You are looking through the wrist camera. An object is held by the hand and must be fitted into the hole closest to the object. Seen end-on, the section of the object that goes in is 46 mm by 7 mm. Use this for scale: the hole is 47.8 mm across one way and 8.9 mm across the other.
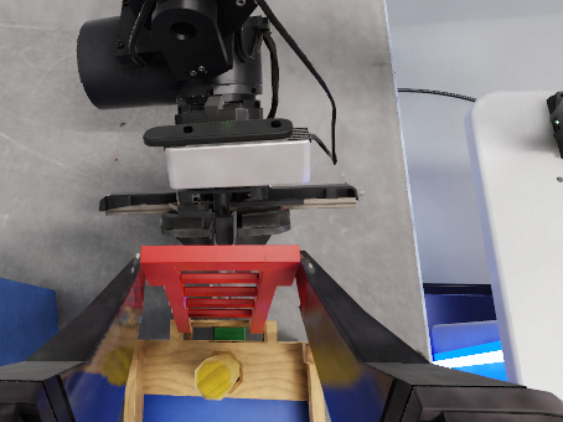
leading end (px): (219, 329)
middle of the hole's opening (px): (222, 332)
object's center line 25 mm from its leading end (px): (219, 315)
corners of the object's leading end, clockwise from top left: (181, 324), (259, 325), (259, 333), (180, 333)
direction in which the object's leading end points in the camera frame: [0.07, 0.55, 0.84]
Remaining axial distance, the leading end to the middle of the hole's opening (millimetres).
Can't tell exactly when looking along the axis: roughly 0 to 19 mm. A side view would help.
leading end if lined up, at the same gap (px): (221, 332)
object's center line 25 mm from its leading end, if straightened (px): (215, 328)
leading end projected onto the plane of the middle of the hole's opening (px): (221, 329)
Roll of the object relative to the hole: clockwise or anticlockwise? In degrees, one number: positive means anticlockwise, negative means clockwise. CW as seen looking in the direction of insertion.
1.0
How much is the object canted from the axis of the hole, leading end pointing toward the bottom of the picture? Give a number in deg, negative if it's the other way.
13.9
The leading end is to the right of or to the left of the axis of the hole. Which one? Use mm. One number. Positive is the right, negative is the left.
-0.5
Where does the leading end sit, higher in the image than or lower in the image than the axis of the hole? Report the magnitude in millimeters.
1.7 mm higher
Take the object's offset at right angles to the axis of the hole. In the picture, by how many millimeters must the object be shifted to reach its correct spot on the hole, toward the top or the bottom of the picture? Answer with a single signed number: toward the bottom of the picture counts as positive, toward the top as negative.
+1.7 mm
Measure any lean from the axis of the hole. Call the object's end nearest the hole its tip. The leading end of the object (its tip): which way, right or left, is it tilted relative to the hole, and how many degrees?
Left, 5.3°
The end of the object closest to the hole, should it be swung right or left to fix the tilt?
It should be swung right.
